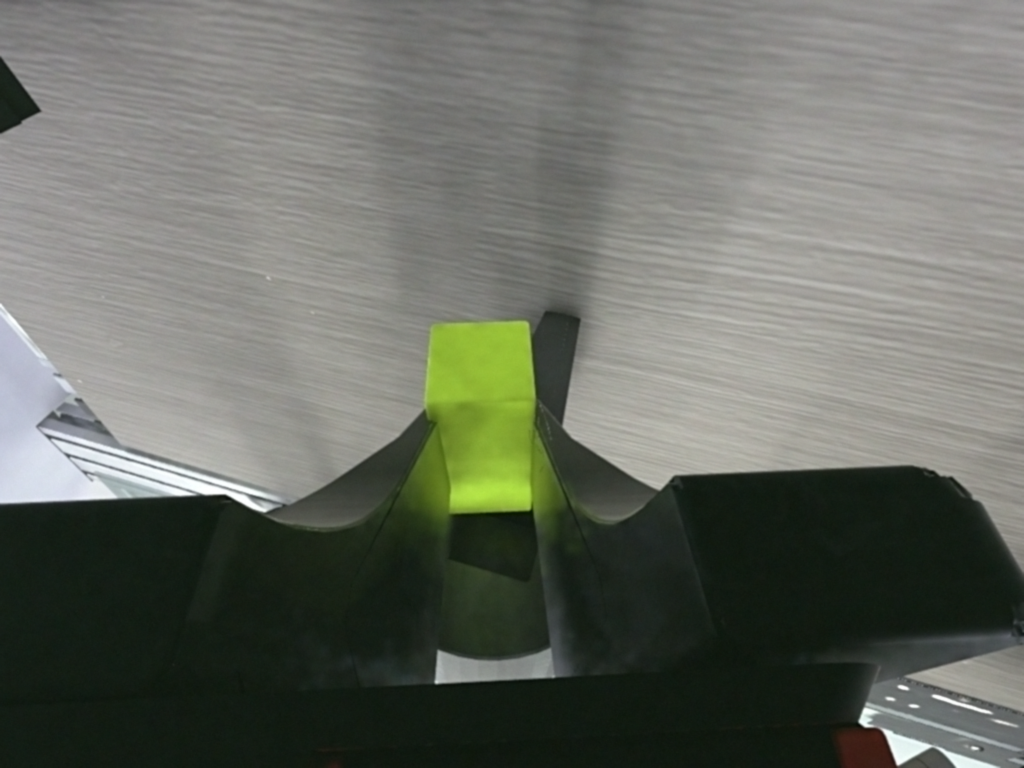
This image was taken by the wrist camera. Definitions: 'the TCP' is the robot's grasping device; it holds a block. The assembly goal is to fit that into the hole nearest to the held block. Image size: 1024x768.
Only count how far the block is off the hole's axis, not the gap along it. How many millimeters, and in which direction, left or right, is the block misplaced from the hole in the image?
1.8 mm, left
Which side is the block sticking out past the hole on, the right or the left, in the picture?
left
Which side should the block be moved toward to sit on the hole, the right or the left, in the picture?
right
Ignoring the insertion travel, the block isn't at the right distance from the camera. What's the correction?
Bring it closer to the camera.
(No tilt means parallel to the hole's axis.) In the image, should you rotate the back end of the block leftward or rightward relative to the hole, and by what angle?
Rightward, 3°
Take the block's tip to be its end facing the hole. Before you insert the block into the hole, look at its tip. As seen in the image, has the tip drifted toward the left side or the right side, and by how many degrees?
The right side, 3 degrees
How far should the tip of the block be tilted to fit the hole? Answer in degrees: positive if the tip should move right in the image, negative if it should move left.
-3°
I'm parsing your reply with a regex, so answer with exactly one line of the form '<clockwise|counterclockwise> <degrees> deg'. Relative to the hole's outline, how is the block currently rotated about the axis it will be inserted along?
counterclockwise 18 deg
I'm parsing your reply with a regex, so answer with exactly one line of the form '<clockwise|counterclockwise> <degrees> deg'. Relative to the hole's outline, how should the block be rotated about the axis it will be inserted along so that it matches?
clockwise 18 deg
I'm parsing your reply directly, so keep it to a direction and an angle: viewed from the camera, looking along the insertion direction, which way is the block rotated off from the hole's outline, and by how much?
counterclockwise 18°
